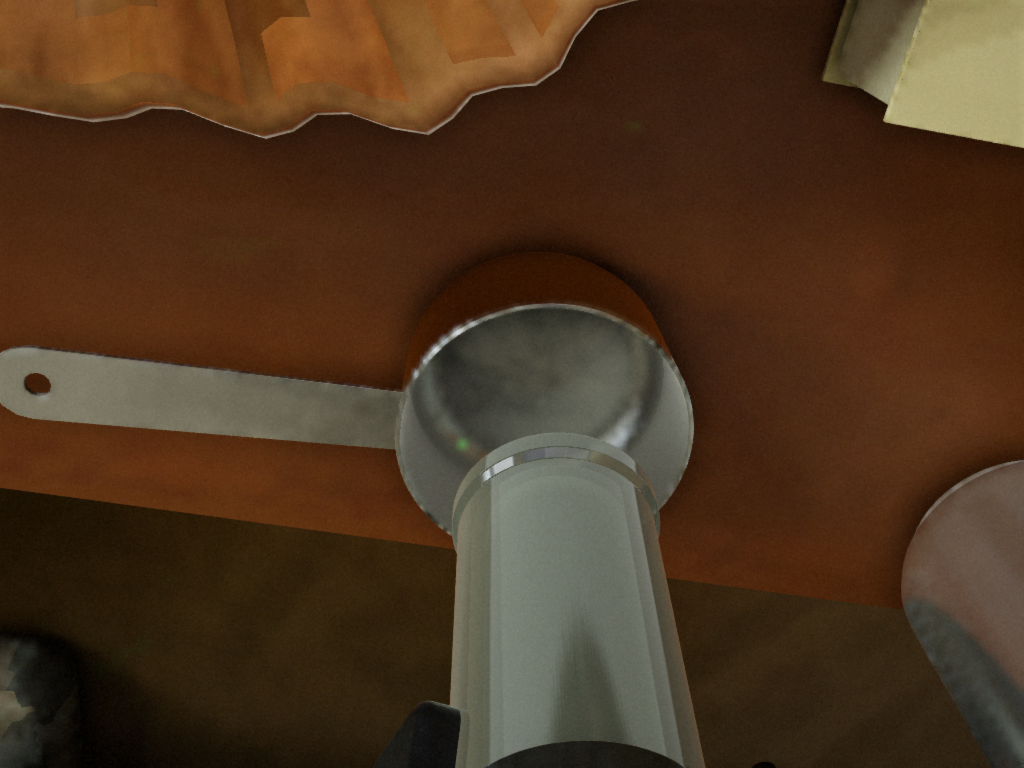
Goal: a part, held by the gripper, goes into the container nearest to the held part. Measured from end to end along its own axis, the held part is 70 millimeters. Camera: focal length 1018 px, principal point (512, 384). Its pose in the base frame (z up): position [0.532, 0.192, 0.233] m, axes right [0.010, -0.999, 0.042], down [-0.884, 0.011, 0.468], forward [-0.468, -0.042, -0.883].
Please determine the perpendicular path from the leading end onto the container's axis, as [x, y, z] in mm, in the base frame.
[0.1, 0.0, 0.0]
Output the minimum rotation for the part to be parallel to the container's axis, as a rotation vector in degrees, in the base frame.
[2, 4, 0]
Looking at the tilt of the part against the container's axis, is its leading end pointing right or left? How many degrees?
Right, 2°
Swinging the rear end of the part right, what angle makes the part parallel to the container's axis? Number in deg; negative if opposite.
2
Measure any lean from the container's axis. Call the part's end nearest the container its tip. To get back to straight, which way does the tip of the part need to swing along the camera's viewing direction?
Away from the camera
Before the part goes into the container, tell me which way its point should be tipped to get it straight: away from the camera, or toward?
Away
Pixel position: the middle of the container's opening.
(544, 441)
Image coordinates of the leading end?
(554, 515)
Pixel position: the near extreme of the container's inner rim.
(526, 309)
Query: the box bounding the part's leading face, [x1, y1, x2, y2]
[452, 431, 656, 590]
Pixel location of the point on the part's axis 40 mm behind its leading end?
(570, 714)
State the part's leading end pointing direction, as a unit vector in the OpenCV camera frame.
[-0.01, -0.53, 0.85]
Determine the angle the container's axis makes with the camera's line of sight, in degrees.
31°
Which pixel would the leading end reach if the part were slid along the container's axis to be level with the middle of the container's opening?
(544, 441)
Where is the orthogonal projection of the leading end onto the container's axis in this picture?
(554, 514)
